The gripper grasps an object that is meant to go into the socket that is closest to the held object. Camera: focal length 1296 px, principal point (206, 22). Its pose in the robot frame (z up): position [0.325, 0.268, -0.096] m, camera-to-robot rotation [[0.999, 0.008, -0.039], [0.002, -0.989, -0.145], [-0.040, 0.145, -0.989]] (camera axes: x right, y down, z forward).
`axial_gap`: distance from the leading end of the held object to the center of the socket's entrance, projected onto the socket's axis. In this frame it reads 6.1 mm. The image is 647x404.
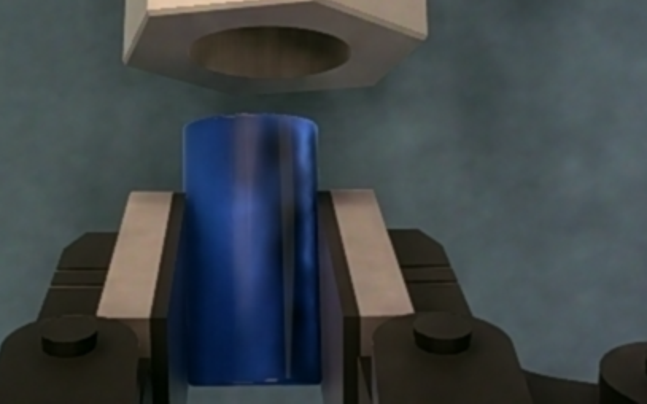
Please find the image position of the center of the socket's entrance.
(269, 53)
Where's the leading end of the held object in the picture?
(249, 126)
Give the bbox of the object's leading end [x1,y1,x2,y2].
[183, 113, 317, 139]
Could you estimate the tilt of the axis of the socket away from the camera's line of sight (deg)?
72
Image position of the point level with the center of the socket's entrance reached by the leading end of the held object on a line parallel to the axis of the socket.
(250, 78)
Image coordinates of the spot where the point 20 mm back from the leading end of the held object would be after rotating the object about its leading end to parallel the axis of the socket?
(248, 293)
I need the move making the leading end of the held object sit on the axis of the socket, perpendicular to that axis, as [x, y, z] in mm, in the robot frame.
[2.2, 4.6, 8.7]
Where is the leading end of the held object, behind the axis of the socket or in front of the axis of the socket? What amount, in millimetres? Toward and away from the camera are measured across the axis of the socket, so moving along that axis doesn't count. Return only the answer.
10 mm behind
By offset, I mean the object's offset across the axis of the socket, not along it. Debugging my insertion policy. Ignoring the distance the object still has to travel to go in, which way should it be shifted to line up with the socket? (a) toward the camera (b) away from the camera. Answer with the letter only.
a
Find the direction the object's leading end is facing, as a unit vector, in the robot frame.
[-0.03, 0.91, -0.41]
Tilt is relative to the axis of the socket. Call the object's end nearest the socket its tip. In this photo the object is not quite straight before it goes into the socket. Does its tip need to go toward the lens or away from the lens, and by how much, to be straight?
Away from the lens, 4°
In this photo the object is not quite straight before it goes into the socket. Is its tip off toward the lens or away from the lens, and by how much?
Toward the lens, 4°
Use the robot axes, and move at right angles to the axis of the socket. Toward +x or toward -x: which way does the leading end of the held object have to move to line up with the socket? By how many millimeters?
2 mm +x
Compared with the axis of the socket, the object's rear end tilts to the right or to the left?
Right
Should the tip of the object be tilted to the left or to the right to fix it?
The tip should be tilted to the right.
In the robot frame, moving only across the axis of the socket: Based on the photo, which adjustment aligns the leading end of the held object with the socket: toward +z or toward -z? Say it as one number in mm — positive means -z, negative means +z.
-9
